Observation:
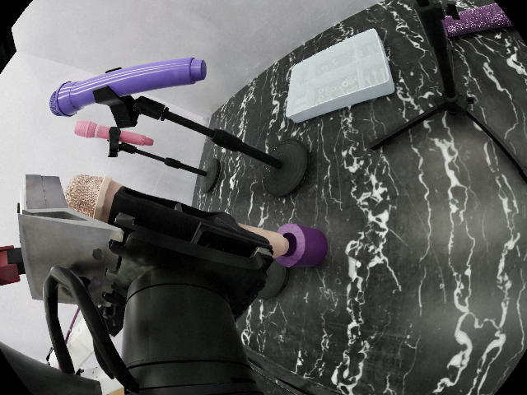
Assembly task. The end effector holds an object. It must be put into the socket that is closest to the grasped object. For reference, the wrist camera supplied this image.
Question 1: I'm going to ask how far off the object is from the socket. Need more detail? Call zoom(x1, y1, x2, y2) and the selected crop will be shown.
zoom(230, 210, 330, 310)
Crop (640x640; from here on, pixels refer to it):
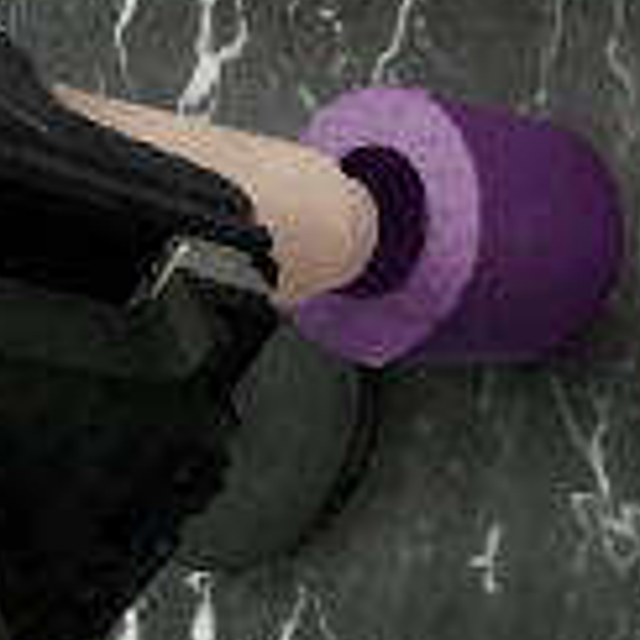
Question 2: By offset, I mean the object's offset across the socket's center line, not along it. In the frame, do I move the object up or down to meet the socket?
up
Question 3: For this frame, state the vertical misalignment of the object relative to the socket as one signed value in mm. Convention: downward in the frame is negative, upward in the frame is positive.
-2.6 mm
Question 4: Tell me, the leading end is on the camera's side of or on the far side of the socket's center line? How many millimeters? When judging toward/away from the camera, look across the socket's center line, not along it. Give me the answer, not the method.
0.3 mm to the far side
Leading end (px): (339, 231)
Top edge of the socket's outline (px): (377, 144)
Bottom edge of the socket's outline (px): (356, 300)
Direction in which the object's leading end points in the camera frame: [0.74, 0.26, 0.61]
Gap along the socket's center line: 7.5 mm
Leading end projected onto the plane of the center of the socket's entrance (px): (364, 235)
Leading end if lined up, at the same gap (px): (342, 218)
